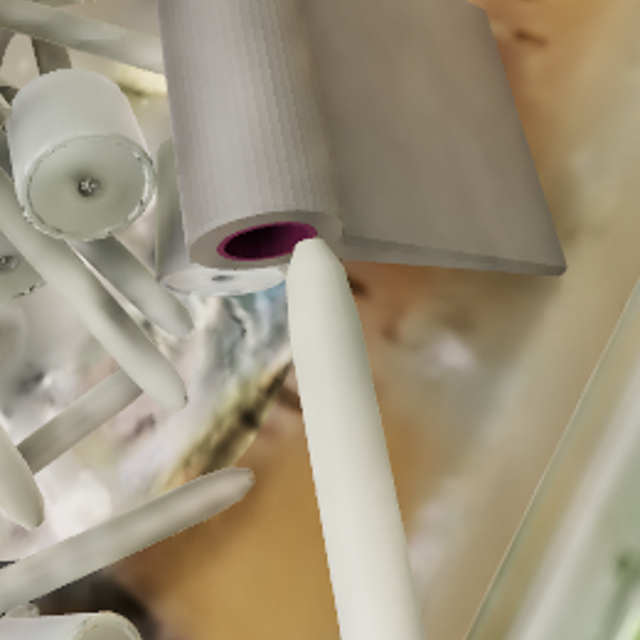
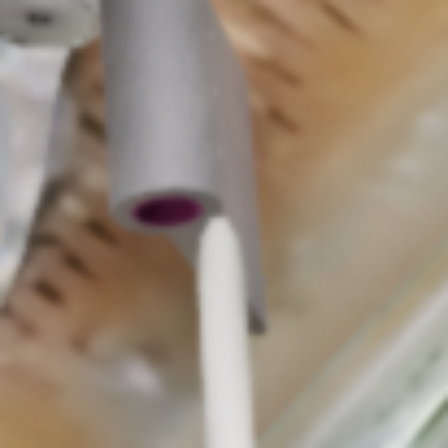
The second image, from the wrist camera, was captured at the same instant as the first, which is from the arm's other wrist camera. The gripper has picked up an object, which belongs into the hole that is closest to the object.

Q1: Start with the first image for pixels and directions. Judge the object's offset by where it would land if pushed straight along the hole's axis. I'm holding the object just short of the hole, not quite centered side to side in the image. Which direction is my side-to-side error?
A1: Rightward.
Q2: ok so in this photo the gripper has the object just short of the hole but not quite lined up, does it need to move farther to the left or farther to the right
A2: farther to the left
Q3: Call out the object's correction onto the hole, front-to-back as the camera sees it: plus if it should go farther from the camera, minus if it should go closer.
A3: +6.1 mm
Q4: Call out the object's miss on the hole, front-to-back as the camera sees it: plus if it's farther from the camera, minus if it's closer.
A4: -6.1 mm
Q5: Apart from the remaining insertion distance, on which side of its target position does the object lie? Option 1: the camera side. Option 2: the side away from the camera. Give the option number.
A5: 1
